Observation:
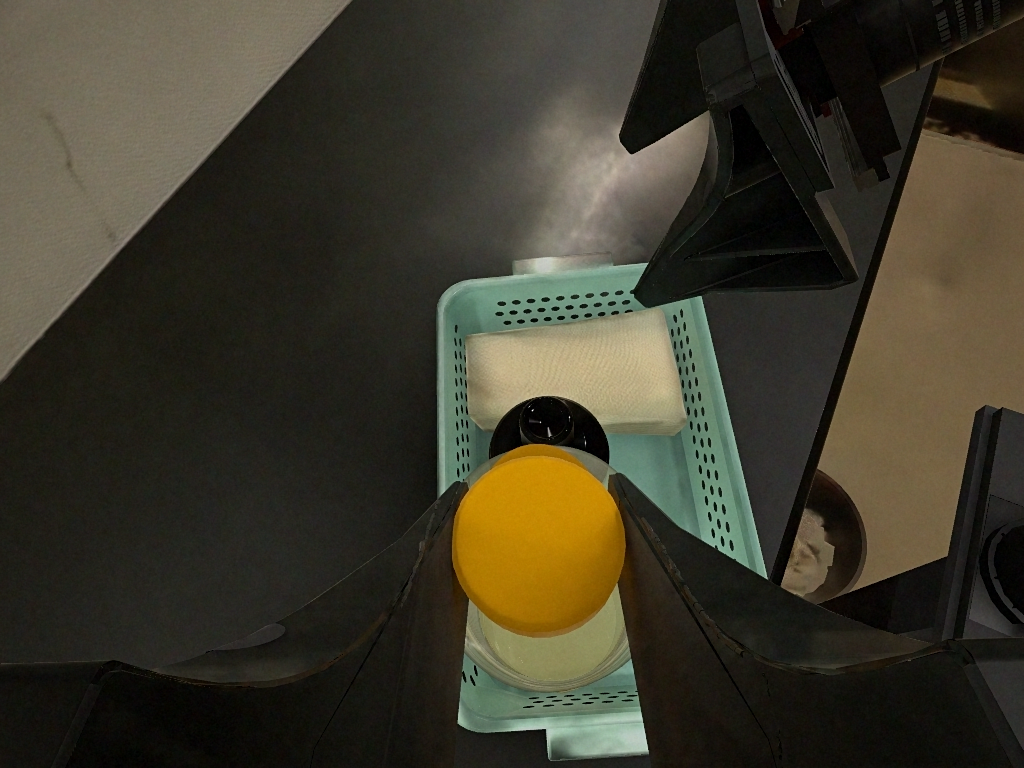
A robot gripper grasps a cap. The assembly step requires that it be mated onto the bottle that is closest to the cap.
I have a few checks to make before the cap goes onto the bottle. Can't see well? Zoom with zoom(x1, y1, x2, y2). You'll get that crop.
zoom(260, 348, 680, 768)
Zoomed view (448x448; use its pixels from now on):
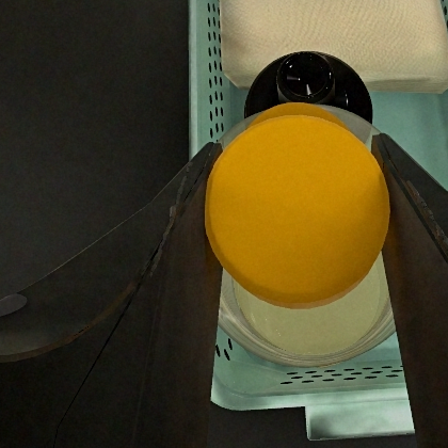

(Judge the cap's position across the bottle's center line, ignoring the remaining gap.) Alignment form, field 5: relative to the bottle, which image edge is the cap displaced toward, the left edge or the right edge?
Right edge

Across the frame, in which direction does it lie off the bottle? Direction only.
right

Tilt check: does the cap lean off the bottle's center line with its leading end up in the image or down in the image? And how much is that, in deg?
Up, 0.5°

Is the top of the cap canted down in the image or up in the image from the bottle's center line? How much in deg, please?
Down, 0.5°

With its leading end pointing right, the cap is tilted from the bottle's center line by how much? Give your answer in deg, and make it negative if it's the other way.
-0.2

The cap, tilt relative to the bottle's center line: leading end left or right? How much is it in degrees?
Left, 0.2°

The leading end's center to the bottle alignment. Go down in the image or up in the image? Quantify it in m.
Up, 0.018 m

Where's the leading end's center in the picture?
(298, 218)

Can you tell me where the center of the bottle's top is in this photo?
(295, 156)

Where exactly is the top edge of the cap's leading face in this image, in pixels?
(296, 137)

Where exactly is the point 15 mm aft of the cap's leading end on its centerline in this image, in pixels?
(295, 201)

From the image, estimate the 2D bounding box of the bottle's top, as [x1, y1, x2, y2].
[236, 101, 355, 216]

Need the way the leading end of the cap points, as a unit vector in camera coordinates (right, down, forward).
[0.07, 0.44, 0.90]

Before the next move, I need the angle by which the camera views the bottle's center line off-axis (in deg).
16.5°

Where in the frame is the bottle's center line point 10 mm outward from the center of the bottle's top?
(293, 143)

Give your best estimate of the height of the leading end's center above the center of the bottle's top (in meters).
0.018 m

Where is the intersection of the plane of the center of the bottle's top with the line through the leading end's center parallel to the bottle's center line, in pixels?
(301, 235)

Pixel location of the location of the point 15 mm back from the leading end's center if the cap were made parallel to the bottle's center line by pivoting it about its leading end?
(295, 201)

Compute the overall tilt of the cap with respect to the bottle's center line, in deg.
0.5°
